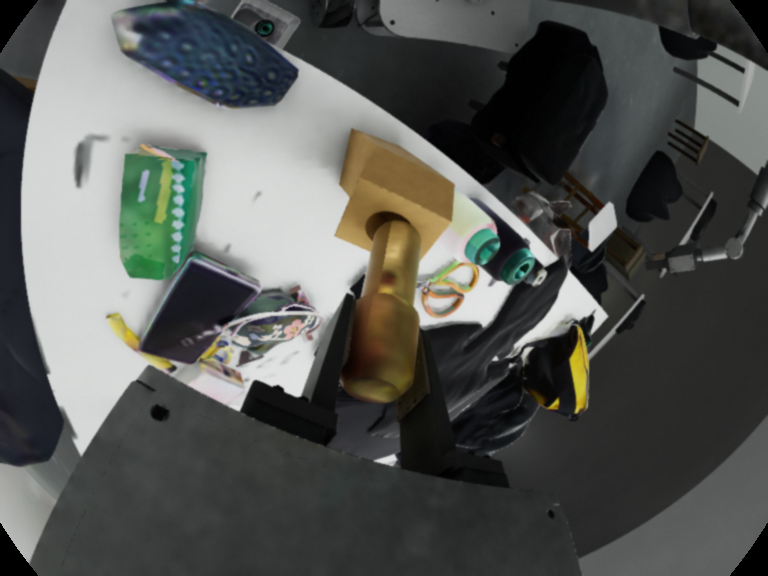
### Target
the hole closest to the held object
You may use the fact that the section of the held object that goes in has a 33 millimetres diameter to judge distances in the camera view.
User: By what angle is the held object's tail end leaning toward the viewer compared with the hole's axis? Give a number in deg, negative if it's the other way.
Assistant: 9
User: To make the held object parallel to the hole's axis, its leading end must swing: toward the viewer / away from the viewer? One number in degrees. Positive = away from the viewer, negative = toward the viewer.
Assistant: -9
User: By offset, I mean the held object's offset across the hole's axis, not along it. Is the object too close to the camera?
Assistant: No.
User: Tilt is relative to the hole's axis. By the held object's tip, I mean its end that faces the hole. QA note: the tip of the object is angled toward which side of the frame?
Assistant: Left
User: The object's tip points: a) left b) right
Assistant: a
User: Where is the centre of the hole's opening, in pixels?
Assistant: [389, 231]
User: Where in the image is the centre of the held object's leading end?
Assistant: [398, 239]
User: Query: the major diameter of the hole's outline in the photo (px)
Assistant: 50
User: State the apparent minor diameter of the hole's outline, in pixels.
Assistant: 36
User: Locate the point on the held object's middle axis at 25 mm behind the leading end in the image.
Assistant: [394, 262]
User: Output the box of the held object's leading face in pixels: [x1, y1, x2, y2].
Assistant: [374, 219, 421, 258]
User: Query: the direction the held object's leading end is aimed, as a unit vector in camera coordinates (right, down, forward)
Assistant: [0.13, -0.68, 0.72]
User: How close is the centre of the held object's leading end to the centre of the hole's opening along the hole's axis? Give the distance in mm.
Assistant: 3.3 mm
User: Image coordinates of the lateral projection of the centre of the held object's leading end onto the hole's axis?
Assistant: [388, 234]
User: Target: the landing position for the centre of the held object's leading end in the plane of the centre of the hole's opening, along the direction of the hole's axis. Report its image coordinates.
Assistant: [398, 236]
